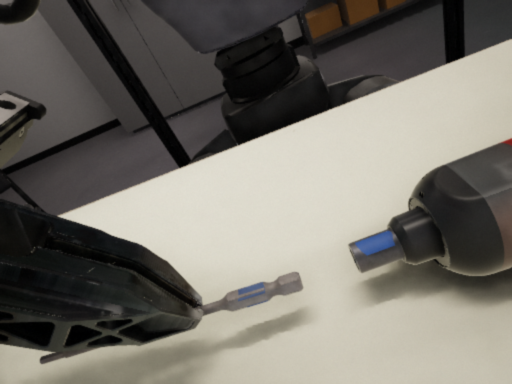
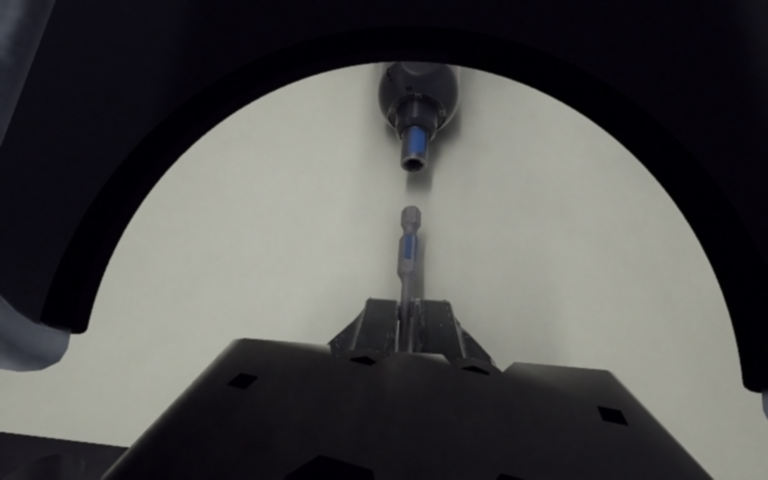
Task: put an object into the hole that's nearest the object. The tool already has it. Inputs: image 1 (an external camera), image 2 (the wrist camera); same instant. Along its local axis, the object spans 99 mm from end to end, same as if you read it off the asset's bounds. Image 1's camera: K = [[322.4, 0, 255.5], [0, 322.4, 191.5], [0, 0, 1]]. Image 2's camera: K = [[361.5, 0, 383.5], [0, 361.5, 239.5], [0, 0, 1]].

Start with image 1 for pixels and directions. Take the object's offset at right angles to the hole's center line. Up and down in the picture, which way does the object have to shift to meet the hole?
Up
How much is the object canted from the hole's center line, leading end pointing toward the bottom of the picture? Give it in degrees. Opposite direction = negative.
3
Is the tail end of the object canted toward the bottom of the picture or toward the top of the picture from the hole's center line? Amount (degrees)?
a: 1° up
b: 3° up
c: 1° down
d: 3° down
b
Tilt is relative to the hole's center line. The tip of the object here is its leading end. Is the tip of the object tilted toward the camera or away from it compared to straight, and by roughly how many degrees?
Away from the camera, 4°
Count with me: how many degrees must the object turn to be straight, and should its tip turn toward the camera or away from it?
4 degrees, toward the camera.
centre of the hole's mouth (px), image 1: (354, 258)
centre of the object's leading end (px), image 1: (301, 280)
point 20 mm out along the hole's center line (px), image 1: (297, 279)
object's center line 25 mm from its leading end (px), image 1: (232, 301)
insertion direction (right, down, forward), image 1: [0.92, -0.38, -0.13]
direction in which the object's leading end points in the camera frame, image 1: [0.94, -0.32, -0.09]
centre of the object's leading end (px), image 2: (411, 209)
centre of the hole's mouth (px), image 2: (413, 165)
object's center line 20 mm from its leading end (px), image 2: (408, 259)
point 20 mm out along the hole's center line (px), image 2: (410, 211)
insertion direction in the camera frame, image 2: [0.09, -0.91, 0.41]
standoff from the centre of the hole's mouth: 19.1 mm
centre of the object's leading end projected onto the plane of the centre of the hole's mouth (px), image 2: (414, 166)
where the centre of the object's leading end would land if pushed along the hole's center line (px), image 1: (354, 260)
